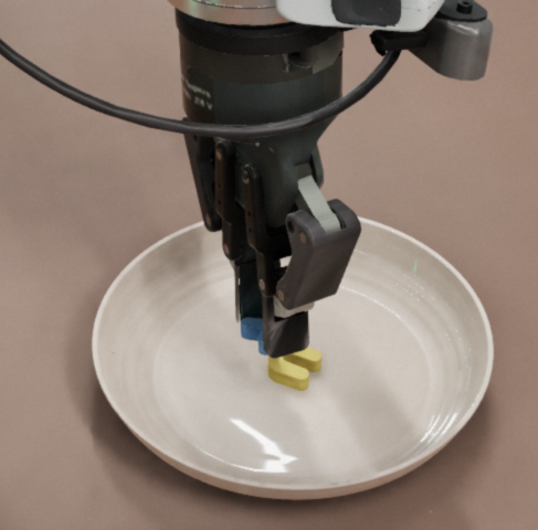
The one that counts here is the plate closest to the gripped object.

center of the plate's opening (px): (292,340)
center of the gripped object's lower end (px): (271,338)
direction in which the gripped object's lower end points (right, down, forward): [0.05, 0.84, 0.54]
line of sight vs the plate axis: 46°
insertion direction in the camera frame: [-0.01, 0.74, 0.67]
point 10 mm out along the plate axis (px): (293,325)
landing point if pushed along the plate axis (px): (271,349)
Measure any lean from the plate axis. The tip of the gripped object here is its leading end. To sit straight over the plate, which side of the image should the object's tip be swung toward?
Left
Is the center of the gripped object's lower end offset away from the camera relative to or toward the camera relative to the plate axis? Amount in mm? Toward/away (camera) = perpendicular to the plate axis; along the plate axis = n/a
toward, 6.6 mm
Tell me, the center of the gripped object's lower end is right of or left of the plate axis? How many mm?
left, 10.4 mm
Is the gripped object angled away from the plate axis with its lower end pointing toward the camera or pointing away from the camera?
toward
